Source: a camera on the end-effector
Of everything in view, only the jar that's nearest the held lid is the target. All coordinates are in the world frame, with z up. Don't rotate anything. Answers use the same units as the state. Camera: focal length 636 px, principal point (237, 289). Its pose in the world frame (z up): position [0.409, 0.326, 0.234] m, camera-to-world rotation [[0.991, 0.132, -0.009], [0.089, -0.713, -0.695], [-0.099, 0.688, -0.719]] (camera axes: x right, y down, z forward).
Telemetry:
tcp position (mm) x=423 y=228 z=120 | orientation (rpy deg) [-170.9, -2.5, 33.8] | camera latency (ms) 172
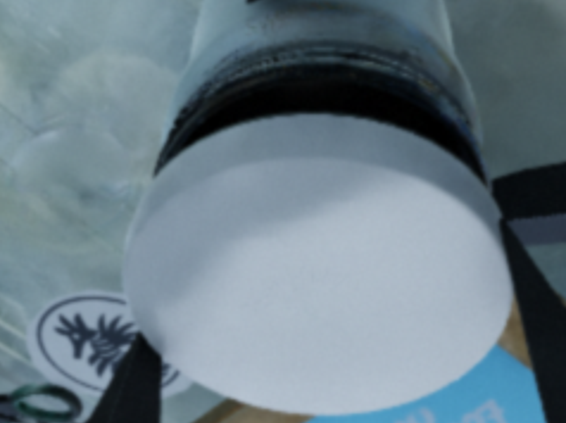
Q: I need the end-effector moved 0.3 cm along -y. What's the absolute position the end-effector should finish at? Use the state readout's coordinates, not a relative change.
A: x=423 y=225 z=120
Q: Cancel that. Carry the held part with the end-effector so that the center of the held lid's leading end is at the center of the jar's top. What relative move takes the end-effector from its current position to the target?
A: x=1 y=0 z=-16
